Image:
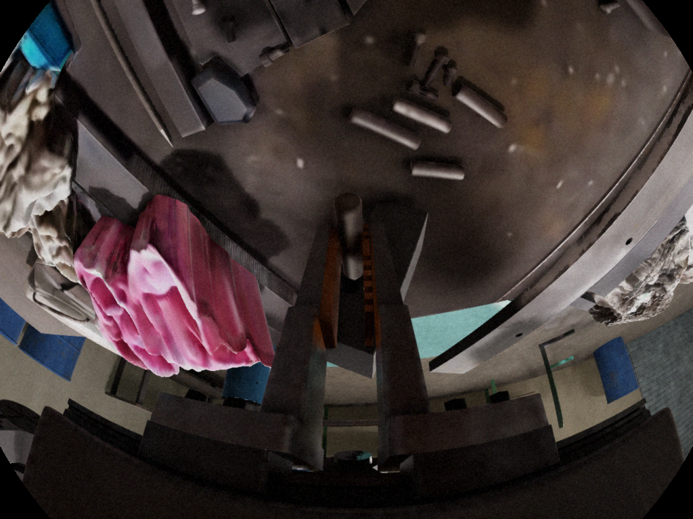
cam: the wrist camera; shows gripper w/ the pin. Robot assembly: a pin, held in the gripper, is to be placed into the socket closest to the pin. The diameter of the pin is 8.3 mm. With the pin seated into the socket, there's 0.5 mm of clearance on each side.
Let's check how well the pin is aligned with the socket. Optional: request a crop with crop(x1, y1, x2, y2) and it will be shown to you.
crop(300, 190, 400, 290)
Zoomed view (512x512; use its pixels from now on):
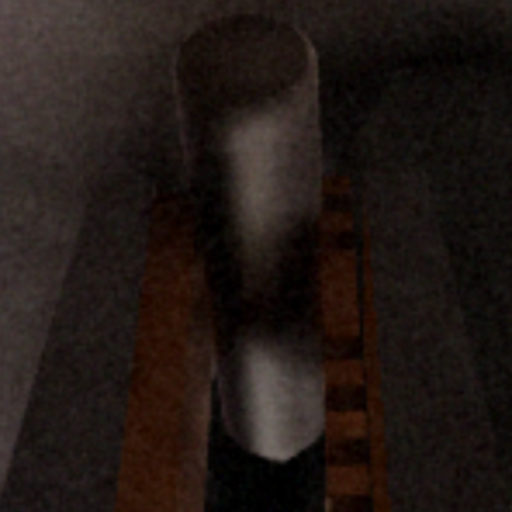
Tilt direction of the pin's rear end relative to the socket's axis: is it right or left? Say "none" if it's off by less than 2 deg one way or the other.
none
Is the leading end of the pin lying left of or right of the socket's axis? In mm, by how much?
right, 1.9 mm
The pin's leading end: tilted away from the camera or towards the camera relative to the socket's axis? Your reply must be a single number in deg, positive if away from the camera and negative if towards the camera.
+7
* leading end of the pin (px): [279, 449]
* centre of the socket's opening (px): [259, 485]
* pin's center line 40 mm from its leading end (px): [247, 101]
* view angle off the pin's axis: 31 deg
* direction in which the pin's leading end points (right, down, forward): [0.07, 0.57, 0.82]
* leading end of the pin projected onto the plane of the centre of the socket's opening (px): [281, 484]
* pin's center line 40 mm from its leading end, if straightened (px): [249, 47]
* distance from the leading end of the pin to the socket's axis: 1.9 mm
